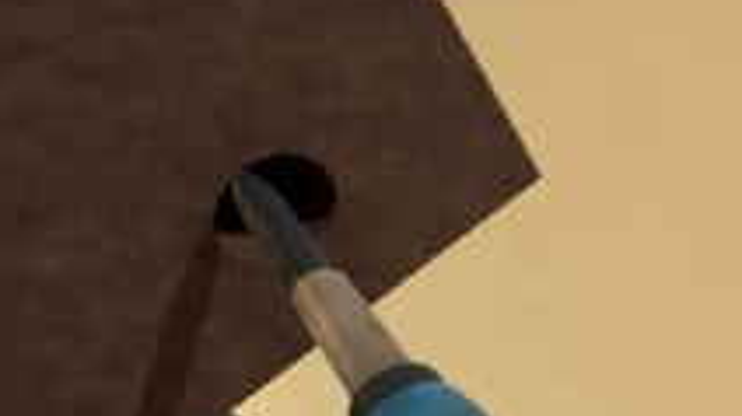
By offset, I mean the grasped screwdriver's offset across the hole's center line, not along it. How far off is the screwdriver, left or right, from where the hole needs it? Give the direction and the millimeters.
0.7 mm left
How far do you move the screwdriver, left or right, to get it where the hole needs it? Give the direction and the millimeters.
0.7 mm right
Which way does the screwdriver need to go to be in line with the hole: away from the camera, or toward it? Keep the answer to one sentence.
It needs to go away from the camera.
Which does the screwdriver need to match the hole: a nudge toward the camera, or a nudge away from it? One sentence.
It needs a nudge away from the camera.
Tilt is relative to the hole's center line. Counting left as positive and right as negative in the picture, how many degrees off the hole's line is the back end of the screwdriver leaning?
3°
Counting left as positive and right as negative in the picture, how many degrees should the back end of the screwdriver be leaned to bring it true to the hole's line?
-3°
